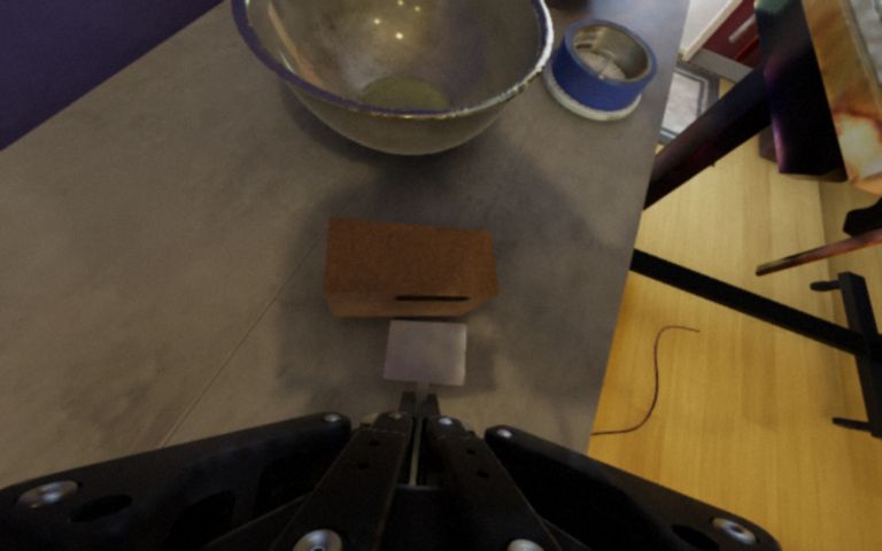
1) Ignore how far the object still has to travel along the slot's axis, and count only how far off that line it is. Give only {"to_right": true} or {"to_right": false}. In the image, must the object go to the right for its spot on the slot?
{"to_right": true}

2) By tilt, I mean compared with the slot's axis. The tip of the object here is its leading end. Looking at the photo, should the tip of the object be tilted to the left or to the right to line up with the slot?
To the left.
